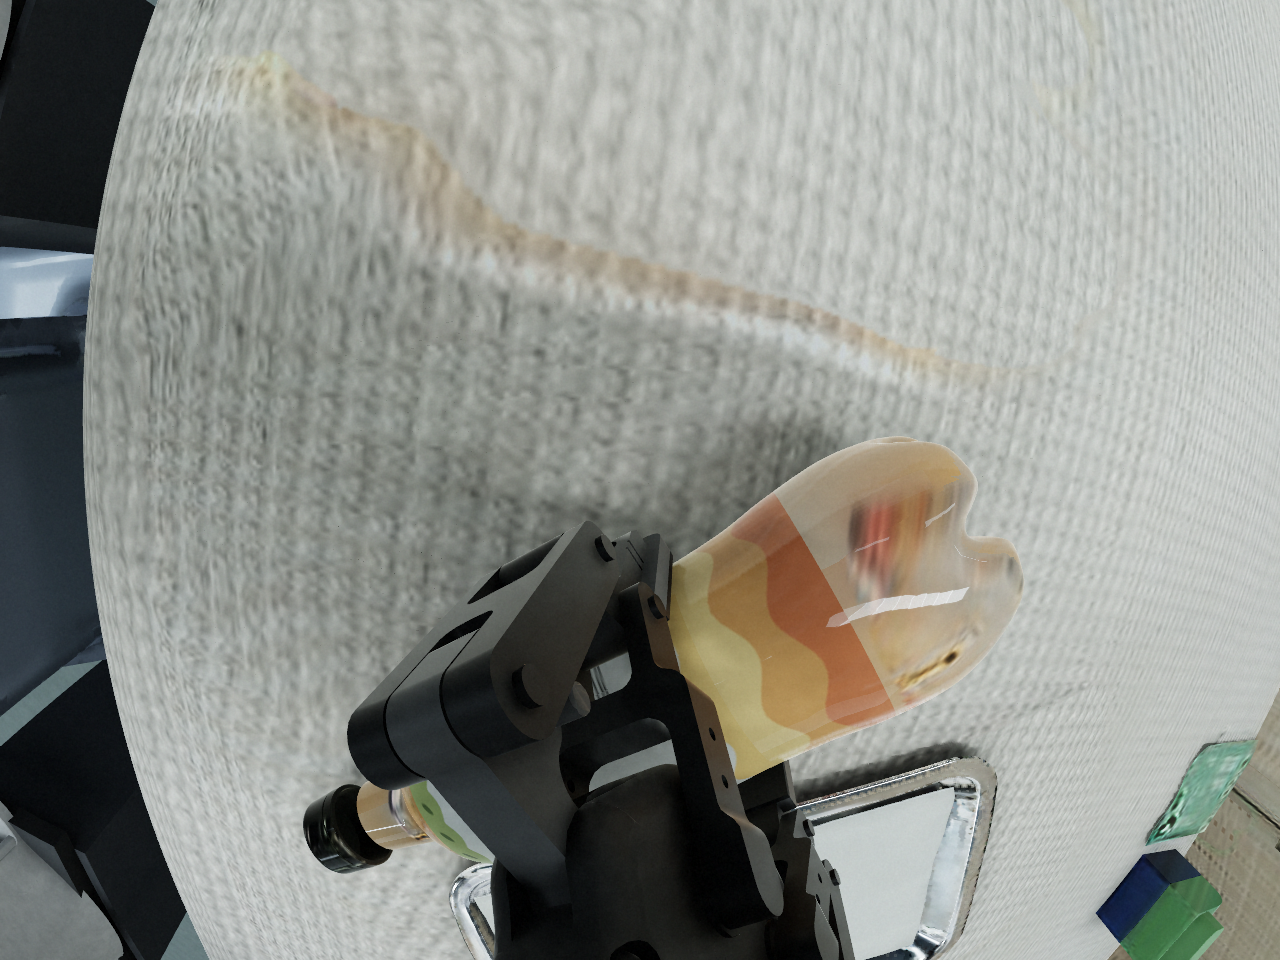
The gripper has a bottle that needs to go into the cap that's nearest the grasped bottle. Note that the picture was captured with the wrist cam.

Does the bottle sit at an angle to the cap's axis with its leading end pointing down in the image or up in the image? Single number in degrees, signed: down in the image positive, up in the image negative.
-2
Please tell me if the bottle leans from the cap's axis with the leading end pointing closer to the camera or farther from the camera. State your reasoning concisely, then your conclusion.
Leading end at [385, 814]
50 mm back along its center line: [493, 771]
If it were straight, that would be at [497, 762]
The difference has a component of 7.1 px closer to the camera
At about 1.43 px/mm, that's 7.1 / 1.43 = 5.0 mm
Its tail end leans asin(5.0 / 50) = 6° that way, so its leading end points farther from the camera
Answer: farther
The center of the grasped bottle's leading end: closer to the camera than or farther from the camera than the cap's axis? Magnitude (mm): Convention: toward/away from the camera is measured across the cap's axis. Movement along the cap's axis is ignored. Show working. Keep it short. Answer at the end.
Leading end at [385, 814], cap at [364, 823]
Gap along the axis ≈ 12.6 mm
Pushed straight in, it lands at [361, 824]
Its miss has a component of 3.3 px closer to the camera
Scale that way ≈ 1.71 px/mm
Offset = 3.3 / 1.71 = 1.9 mm
Answer: closer, 1.9 mm
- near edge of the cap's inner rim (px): [340, 833]
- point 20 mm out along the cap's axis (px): [403, 806]
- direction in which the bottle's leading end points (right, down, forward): [-0.85, 0.51, 0.15]
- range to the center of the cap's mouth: 24.0 cm
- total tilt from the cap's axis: 6°
